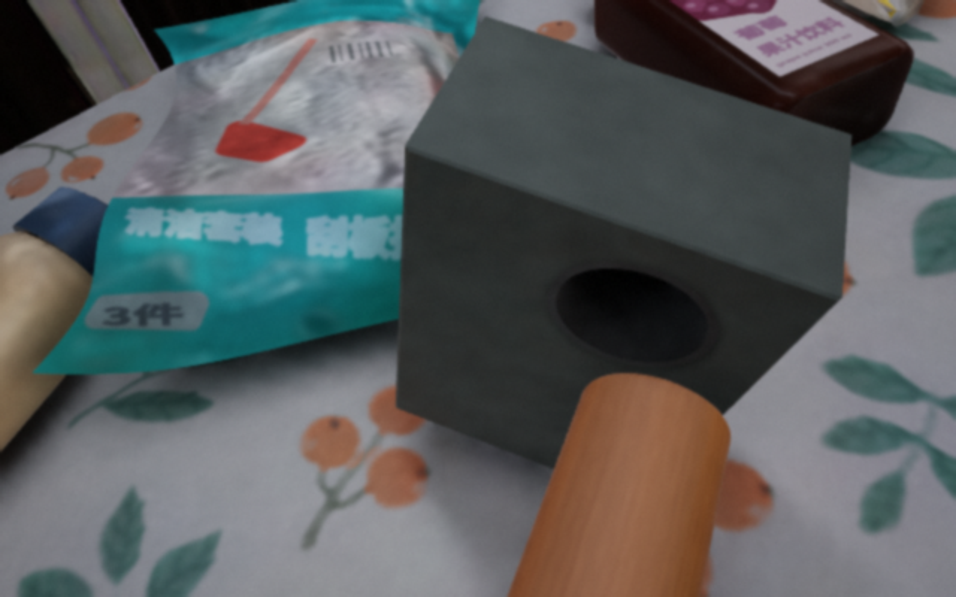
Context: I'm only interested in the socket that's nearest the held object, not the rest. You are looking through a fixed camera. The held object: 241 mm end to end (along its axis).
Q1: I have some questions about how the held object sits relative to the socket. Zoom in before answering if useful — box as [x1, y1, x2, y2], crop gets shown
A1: [380, 47, 930, 597]
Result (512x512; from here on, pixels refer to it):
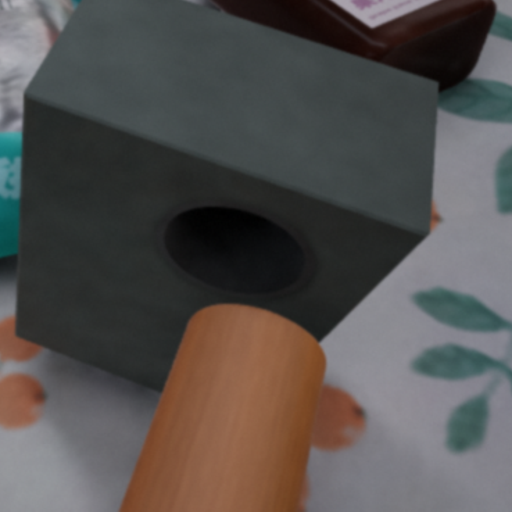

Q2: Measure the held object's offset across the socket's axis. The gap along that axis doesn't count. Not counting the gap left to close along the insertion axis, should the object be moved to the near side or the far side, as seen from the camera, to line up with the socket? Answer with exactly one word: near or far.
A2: near

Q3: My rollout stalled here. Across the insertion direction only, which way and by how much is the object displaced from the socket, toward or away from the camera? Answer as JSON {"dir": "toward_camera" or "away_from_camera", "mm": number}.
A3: {"dir": "away_from_camera", "mm": 5.3}
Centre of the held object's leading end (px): x=255, y=342
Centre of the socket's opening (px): x=232, y=252
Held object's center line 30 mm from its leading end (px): x=213, y=493
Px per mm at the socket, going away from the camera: 2.9
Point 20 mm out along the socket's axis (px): x=208, y=336
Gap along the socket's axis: 15.4 mm
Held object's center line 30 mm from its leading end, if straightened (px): x=220, y=496
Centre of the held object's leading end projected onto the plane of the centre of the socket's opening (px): x=270, y=278
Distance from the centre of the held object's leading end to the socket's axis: 10.1 mm
